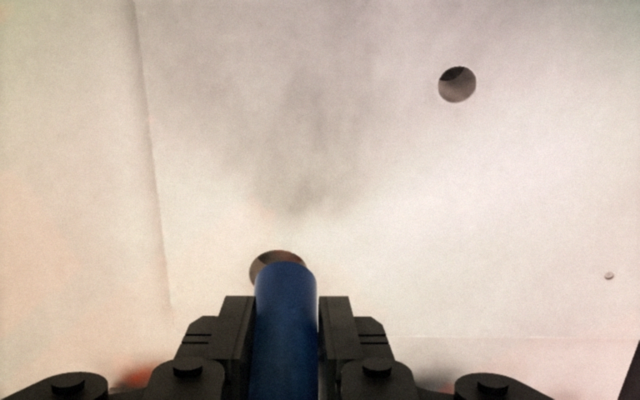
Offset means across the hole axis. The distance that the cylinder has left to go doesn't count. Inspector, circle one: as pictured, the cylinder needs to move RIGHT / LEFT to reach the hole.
Left

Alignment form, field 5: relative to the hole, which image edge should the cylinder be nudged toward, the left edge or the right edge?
Left edge

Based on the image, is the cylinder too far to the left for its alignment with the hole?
No

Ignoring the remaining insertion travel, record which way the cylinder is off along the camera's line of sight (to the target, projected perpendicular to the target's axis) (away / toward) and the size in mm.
Toward, 10.7 mm

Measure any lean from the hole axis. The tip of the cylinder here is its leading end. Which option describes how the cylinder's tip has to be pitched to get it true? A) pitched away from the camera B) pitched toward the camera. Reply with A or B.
A

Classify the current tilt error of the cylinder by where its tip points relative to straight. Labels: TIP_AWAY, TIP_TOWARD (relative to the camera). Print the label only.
TIP_TOWARD

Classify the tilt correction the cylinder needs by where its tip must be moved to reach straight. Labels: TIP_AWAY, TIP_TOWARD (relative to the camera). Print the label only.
TIP_AWAY
